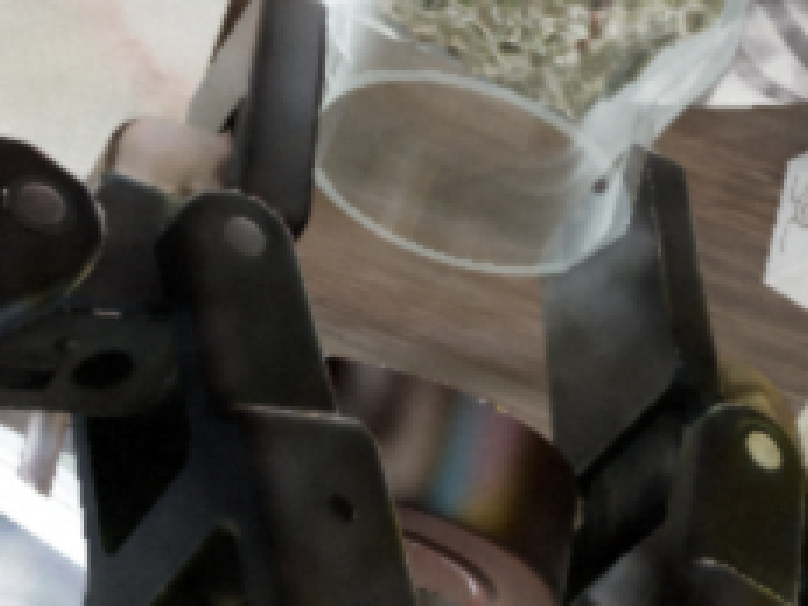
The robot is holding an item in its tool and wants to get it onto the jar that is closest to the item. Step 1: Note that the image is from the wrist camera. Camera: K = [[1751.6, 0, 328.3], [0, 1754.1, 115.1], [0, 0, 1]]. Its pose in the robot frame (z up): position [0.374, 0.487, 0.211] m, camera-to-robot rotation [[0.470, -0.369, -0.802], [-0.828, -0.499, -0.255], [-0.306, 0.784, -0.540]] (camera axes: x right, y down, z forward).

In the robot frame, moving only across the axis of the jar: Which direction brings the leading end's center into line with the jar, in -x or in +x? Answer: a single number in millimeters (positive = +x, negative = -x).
+2.5
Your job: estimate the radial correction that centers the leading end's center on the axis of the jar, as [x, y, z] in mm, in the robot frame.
[2.5, 0.7, 0.0]
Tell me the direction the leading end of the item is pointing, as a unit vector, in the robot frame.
[0.00, 0.09, -1.00]
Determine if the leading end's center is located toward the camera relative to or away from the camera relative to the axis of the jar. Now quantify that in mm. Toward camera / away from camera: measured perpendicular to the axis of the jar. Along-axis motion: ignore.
2.6 mm away
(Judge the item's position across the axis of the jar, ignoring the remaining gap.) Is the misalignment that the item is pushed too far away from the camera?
Yes
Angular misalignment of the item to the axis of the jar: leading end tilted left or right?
Left
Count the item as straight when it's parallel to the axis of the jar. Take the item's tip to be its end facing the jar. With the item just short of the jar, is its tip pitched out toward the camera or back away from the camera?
Out toward the camera
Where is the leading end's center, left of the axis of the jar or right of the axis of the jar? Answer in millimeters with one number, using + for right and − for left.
-0.3
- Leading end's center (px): [366, 449]
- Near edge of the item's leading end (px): [394, 367]
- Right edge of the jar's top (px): [626, 234]
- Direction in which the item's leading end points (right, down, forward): [0.23, -0.82, 0.52]
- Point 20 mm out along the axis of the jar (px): [409, 331]
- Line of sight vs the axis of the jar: 58°
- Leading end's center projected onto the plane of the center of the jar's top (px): [453, 189]
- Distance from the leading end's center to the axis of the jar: 2.6 mm
